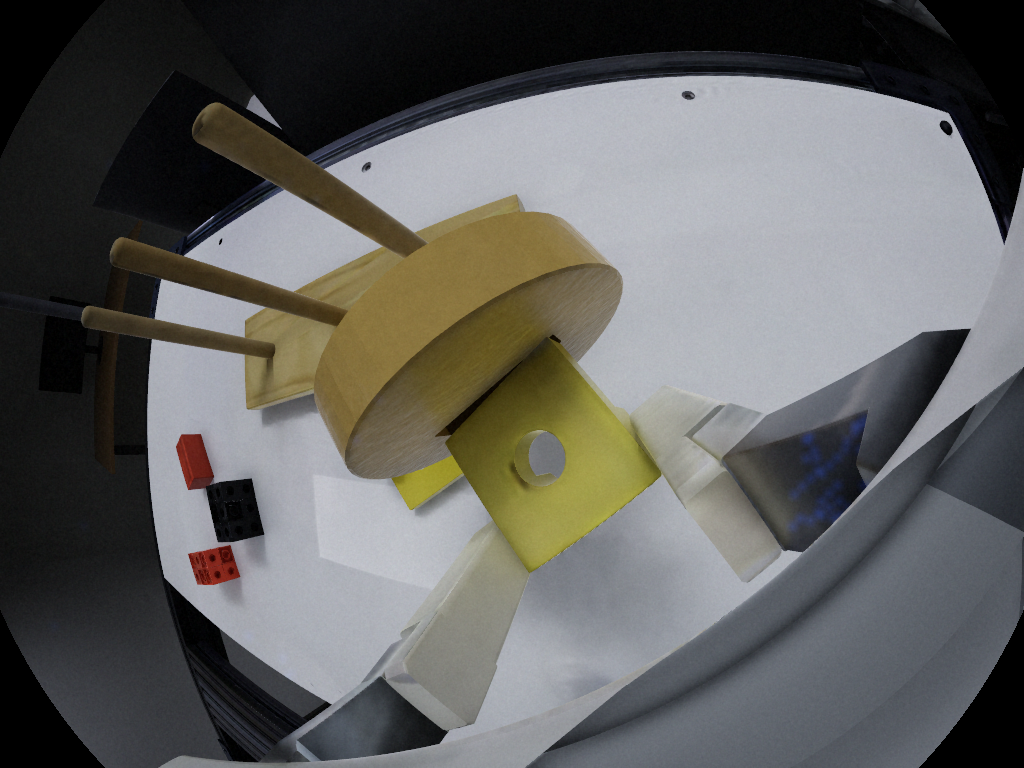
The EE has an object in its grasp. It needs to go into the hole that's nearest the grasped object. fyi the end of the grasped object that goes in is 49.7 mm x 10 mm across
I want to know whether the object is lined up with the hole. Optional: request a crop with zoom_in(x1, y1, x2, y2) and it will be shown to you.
zoom_in(360, 260, 710, 610)
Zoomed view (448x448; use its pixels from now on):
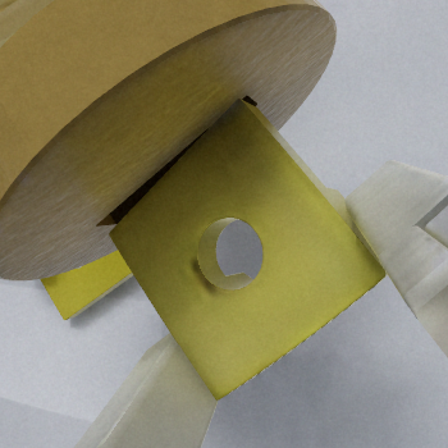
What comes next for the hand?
Tilt the object's tail end 10° away from the camera, pivoting on its leading end. Roll it 7° clockwise, as seen from its tail end. Shift the object 3 mm away from the camera. Then push it straight in.
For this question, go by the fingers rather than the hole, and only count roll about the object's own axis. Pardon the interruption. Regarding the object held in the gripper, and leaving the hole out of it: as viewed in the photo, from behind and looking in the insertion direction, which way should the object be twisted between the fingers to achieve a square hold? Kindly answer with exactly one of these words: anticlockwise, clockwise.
clockwise
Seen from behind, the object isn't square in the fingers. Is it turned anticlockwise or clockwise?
anticlockwise
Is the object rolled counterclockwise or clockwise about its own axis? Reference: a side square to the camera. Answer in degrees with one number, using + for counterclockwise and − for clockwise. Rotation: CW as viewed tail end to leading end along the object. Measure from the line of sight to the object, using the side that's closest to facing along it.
23
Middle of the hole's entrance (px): (175, 165)
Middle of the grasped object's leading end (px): (179, 172)
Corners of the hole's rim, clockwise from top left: (94, 226), (246, 94), (258, 104), (117, 224)
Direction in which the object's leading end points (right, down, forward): [-0.55, -0.72, 0.42]
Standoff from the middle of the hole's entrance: 3 mm
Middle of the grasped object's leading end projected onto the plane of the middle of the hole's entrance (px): (172, 163)
